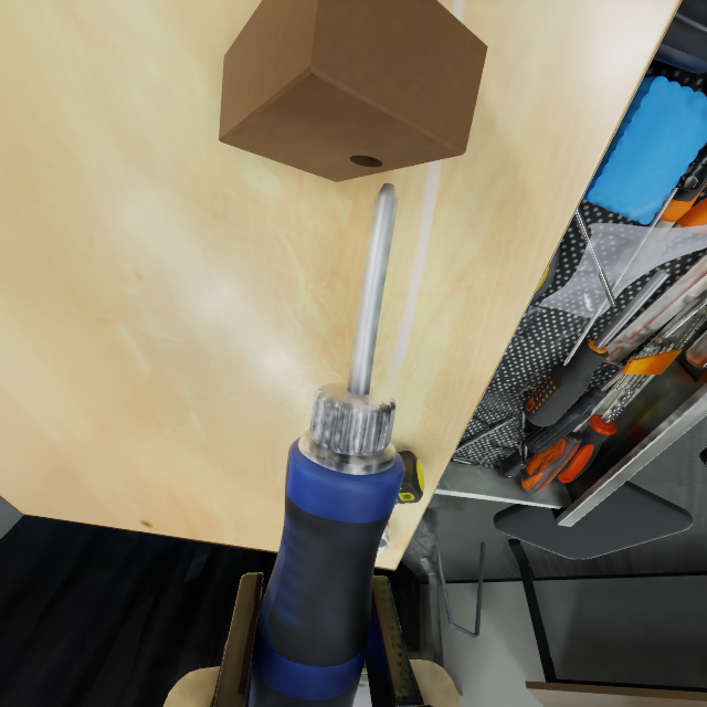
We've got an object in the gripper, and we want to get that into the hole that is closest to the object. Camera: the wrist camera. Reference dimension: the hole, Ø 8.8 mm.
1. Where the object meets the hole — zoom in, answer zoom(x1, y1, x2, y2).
zoom(260, 90, 470, 300)
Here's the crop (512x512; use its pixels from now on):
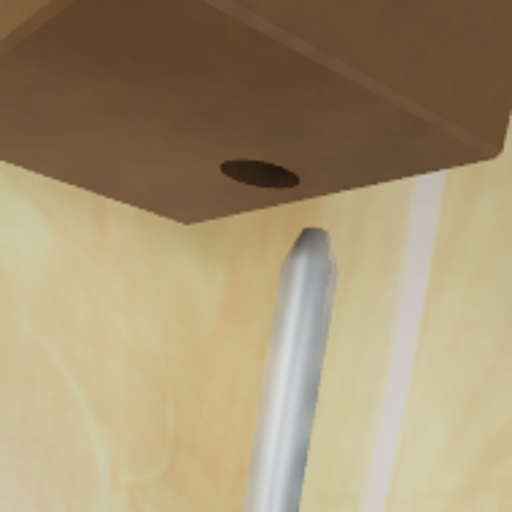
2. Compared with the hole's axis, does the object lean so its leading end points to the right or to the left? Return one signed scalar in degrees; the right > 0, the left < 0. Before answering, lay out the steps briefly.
Leading end at (316, 232)
20 mm back along its center line: (283, 416)
If it were straight, that would be at (284, 418)
The difference has a component of 2.2 px to the left
At about 8.8 px/mm, that's 2.2 / 8.8 = 0.2 mm
Its tail end leans asin(0.2 / 20) = 1° that way, so its leading end points to the right
So: 1
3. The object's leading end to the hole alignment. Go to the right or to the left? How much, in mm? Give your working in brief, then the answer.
Leading end at (316, 232), hole at (260, 174)
Gap along the axis ≈ 4.8 mm
Pushed straight in, it lands at (324, 185)
Its miss has a component of 65.1 px to the right
Scale that way ≈ 9.26 px/mm
Offset = 65.1 / 9.26 = 7.0 mm
So: 7.0 mm left
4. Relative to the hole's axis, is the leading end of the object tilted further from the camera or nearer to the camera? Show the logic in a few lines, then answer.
If it were straight, the object would be seen about 76° from end-on
It's seen about 71° from end-on
Its tail end leans 76 - 71 = 5° nearer to the camera, so its leading end points further from the camera
So: further
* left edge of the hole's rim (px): (219, 168)
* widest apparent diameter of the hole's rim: 81 px
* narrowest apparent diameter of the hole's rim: 26 px
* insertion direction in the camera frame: [0.16, -0.96, -0.22]
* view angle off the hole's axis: 74°
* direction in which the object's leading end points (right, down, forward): [0.17, -0.98, -0.14]
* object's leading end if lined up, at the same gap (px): (252, 221)
